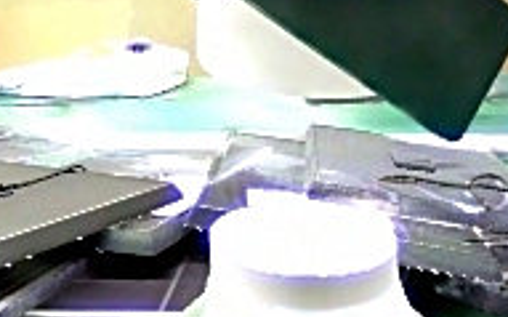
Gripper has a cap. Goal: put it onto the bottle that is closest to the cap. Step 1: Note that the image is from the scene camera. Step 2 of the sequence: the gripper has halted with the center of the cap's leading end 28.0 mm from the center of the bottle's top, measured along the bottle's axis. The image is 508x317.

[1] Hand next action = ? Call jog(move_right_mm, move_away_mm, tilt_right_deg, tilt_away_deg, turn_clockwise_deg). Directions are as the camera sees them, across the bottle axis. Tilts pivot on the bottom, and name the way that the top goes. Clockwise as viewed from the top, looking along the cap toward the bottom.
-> jog(-2.5, -1.9, -4, 7, 0)
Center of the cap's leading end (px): (302, 62)
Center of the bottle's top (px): (300, 235)
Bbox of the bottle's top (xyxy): [209, 203, 397, 275]
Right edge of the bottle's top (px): (396, 238)
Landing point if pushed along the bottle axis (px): (315, 231)
